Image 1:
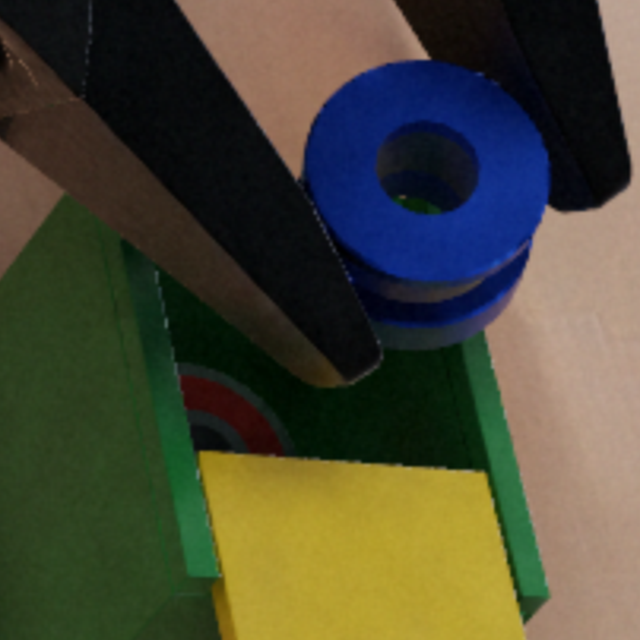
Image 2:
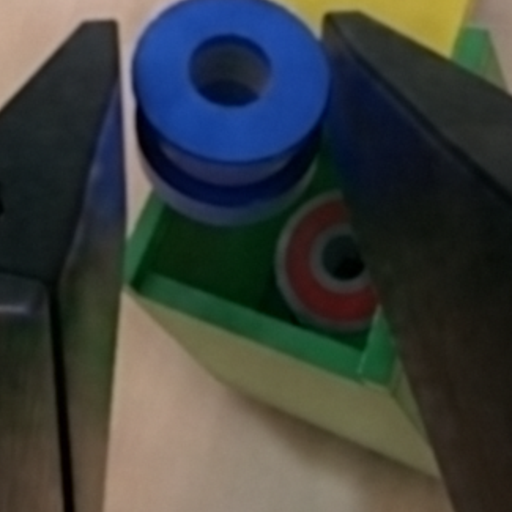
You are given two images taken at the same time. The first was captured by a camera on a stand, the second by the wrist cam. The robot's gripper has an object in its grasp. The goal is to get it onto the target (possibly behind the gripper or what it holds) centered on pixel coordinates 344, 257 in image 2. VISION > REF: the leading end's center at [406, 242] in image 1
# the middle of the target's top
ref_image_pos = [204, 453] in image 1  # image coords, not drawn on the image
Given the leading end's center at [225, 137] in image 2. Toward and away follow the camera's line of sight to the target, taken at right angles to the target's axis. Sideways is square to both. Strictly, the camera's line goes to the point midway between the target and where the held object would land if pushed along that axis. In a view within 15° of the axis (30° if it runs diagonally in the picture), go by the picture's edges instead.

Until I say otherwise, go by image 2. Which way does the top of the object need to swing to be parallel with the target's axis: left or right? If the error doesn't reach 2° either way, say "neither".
Left
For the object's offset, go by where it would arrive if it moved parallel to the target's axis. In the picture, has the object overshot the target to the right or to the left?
It has overshot to the left.
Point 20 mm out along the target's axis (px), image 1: [306, 333]
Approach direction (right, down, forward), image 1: [-0.46, 0.55, 0.70]
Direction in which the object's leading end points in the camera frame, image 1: [-0.13, 0.44, 0.89]
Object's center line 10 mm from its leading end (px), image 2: [228, 90]
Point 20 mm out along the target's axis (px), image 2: [295, 184]
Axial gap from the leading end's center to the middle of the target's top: 32.2 mm
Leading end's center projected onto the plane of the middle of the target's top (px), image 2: [313, 261]
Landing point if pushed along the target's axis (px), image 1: [239, 440]
